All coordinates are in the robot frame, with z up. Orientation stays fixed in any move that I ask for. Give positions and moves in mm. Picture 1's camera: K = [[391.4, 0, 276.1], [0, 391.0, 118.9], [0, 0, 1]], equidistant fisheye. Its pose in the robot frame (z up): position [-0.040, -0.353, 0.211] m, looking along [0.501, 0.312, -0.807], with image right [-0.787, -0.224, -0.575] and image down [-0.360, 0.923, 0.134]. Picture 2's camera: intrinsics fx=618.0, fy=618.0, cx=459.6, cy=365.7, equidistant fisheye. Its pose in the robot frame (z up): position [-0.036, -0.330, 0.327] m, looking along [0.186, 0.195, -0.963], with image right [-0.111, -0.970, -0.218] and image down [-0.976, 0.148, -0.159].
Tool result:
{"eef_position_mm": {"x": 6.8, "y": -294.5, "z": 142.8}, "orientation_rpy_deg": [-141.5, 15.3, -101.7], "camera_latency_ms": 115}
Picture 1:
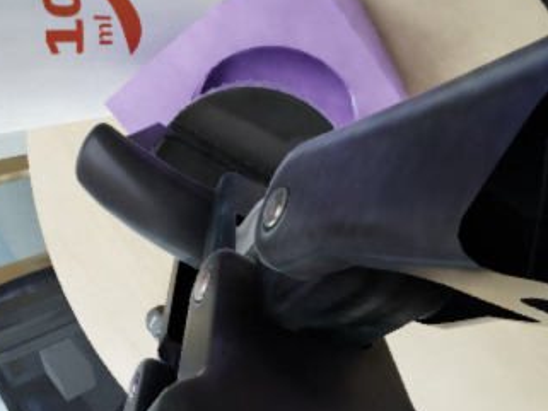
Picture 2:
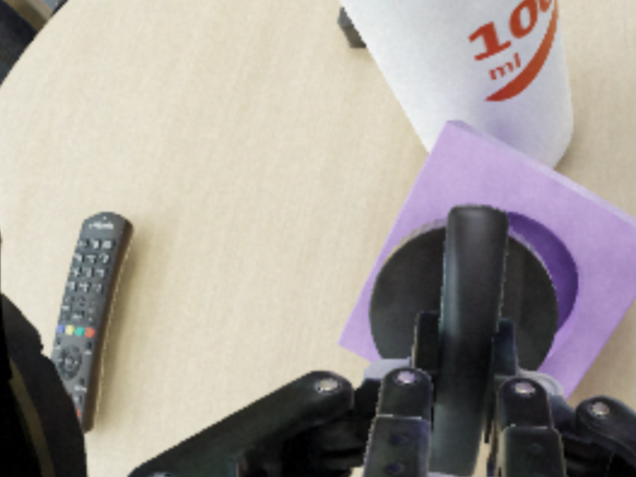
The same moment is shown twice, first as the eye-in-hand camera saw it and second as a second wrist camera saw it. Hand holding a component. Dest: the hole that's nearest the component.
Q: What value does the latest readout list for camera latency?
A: 115 ms
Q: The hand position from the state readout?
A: {"x": 6.8, "y": -294.5, "z": 142.8}
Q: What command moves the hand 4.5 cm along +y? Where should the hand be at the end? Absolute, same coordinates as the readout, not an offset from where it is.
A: {"x": 6.8, "y": -249.5, "z": 142.8}
